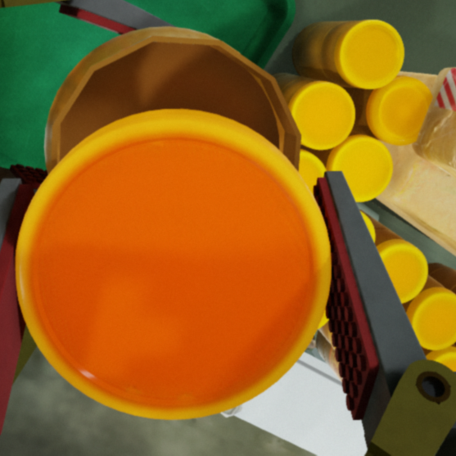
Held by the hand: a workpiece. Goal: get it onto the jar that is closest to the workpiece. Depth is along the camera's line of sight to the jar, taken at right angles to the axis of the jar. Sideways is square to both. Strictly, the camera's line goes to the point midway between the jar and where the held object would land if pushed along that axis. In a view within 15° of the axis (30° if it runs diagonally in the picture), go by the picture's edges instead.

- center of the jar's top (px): (180, 163)
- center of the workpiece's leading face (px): (176, 255)
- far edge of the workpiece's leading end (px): (238, 377)
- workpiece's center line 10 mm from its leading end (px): (175, 268)
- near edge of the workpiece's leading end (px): (109, 123)
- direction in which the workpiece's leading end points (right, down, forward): [-0.04, -0.14, 0.99]
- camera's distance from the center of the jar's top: 16.2 cm
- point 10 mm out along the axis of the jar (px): (186, 170)
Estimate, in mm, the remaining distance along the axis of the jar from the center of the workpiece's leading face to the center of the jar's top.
Unclear when looking along the axis: probably 0 to 17 mm. A look from the side would help.
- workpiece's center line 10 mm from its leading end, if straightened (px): (181, 269)
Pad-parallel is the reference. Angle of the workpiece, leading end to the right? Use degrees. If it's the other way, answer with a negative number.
0.8
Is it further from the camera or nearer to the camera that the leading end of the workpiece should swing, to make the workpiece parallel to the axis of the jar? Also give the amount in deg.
4.8° nearer
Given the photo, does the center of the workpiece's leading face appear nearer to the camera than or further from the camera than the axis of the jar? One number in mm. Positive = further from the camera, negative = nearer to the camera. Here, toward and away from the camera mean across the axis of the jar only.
19
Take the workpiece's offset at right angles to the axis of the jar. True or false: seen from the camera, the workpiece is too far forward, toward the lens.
False
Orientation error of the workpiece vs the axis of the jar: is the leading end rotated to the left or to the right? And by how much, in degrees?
7.7° right
